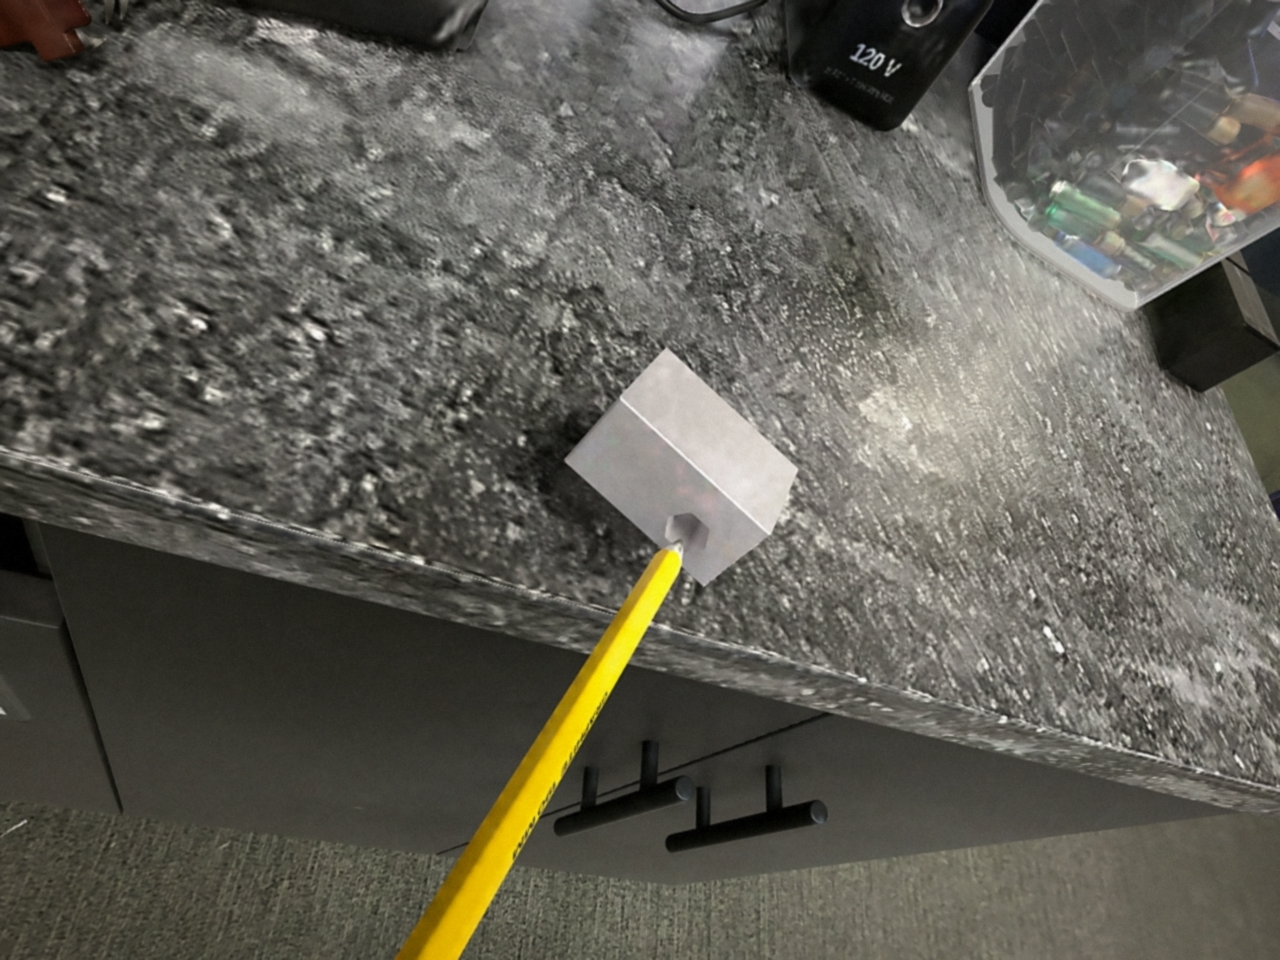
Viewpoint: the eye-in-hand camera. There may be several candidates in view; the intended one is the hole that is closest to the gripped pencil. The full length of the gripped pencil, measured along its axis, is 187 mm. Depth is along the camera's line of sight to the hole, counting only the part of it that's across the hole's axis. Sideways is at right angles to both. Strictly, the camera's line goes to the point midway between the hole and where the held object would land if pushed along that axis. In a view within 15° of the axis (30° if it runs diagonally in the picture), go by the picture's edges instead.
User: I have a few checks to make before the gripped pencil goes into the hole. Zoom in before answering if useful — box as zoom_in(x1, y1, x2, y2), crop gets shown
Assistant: zoom_in(590, 470, 760, 640)
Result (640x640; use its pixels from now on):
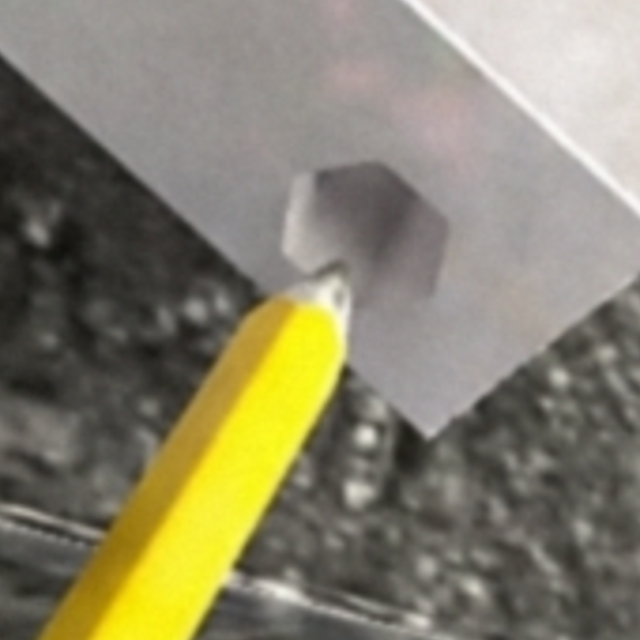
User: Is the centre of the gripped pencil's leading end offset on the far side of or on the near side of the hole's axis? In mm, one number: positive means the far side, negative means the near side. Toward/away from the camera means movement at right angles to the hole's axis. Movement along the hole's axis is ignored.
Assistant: -2.0
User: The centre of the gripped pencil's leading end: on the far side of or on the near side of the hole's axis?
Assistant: Near side
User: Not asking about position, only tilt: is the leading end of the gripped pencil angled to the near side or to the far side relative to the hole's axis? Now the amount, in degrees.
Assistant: Far side, 5°
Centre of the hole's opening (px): (364, 236)
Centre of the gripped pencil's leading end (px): (340, 269)
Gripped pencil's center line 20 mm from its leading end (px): (250, 417)
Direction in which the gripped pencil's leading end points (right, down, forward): [0.34, -0.42, 0.84]
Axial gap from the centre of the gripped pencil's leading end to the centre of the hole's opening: 7.0 mm
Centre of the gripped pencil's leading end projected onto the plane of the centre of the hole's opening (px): (371, 216)
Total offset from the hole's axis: 2.0 mm
